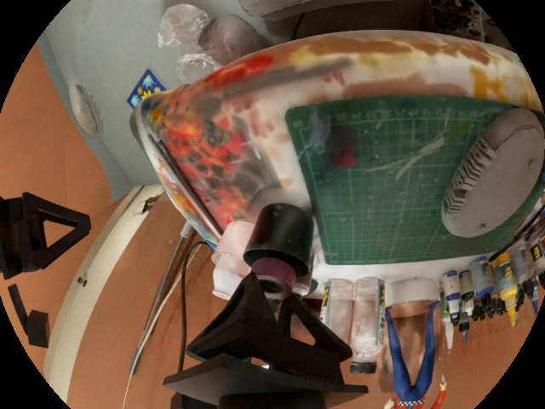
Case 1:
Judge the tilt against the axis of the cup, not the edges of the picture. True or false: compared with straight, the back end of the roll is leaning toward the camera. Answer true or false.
true

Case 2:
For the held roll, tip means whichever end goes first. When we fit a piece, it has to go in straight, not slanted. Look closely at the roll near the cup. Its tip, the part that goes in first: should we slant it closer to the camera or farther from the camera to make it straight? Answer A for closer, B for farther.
A
